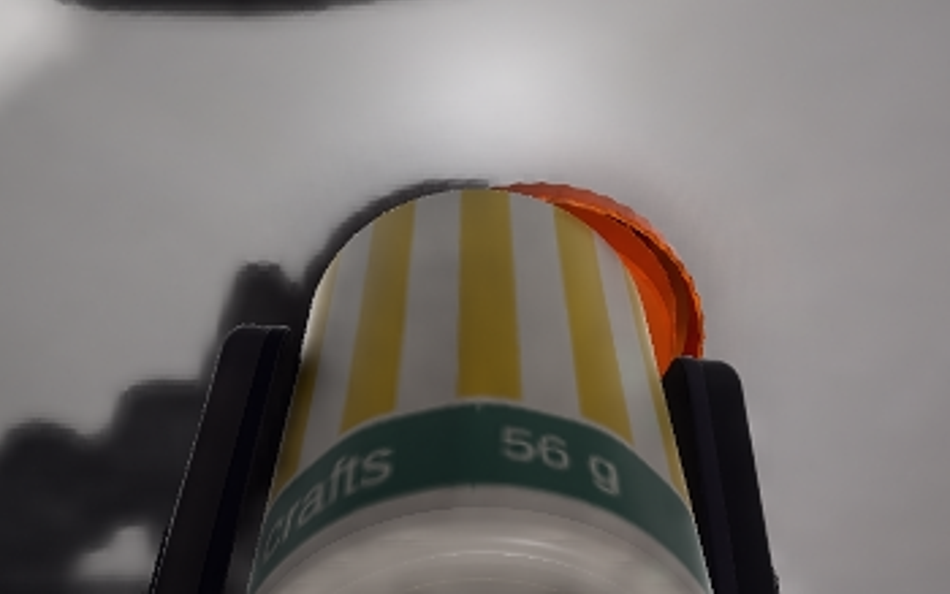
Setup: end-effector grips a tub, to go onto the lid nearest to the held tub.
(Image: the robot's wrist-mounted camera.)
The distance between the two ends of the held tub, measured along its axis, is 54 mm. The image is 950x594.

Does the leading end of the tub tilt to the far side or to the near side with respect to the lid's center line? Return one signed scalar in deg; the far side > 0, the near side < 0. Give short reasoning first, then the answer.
If it were straight, the tub would be seen about 37° from end-on
It's seen about 30° from end-on
Its tail end leans 37 - 30 = 7° to the near side, so its leading end points to the far side
Final answer: 7

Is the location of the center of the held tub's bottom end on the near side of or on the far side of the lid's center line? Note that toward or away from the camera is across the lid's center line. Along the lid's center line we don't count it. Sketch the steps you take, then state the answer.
Leading end at (477, 348), lid at (533, 356)
Gap along the axis ≈ 7.2 mm
Pushed straight on, it lands at (476, 317)
Its miss has a component of 43.2 px to the near side
Scale that way ≈ 5.63 px/mm
Offset = 43.2 / 5.63 = 7.7 mm
Final answer: Near side

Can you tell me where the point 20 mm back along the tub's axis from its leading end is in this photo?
(477, 440)

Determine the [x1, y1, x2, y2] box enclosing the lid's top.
[390, 232, 674, 464]

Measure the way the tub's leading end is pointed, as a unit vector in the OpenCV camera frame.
[0.00, -0.29, 0.96]

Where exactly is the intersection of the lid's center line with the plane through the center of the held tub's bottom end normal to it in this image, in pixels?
(537, 389)
